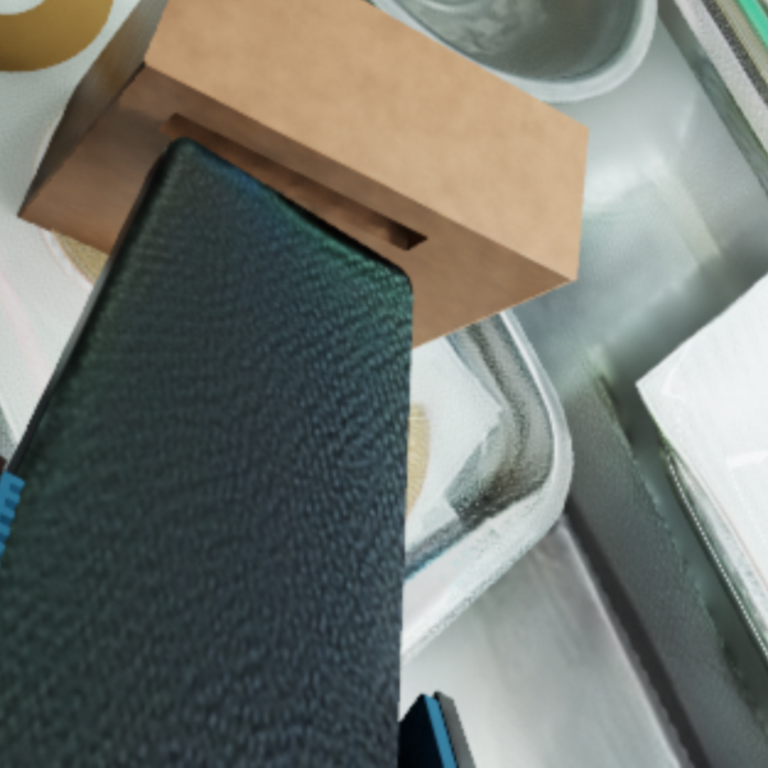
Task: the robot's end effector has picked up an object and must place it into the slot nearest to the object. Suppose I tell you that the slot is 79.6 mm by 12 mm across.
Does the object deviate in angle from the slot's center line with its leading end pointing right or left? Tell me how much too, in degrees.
1° left
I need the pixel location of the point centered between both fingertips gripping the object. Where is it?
(203, 624)
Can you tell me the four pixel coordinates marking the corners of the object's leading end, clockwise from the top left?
(186, 131), (408, 270), (389, 290), (168, 154)
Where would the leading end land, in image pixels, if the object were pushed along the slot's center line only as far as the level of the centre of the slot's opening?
(298, 185)
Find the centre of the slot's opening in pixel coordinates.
(297, 185)
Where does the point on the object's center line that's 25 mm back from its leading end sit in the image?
(276, 274)
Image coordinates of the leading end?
(290, 213)
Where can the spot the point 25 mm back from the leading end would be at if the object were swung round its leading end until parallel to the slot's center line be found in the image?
(267, 299)
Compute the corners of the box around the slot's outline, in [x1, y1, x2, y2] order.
[157, 111, 429, 251]
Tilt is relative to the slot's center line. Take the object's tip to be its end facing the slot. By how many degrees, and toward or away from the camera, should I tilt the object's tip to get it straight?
25 degrees, toward the camera.
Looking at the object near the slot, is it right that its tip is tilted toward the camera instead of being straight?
No
